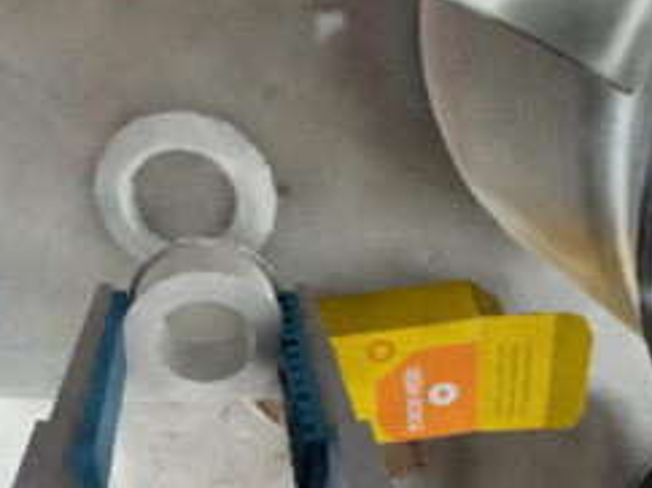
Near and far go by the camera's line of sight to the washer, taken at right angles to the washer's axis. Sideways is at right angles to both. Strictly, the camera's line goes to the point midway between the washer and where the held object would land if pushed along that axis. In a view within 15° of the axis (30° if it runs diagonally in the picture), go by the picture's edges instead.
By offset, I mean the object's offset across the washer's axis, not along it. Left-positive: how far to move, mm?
15.8 mm

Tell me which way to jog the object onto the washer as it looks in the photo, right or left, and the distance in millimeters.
Left, 15.8 millimeters

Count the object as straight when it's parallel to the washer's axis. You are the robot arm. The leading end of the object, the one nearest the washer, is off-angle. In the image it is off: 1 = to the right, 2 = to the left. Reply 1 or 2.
2

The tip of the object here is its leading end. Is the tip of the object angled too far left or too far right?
Too far left

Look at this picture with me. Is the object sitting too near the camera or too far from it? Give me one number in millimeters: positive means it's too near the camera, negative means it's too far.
-7.1 mm

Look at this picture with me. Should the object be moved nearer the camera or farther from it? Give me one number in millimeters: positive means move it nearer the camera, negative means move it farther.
+7.1 mm

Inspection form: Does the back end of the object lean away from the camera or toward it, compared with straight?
The back end leans 4° toward the camera.

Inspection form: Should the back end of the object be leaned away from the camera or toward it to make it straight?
The back end should be leaned 4° away from the camera.
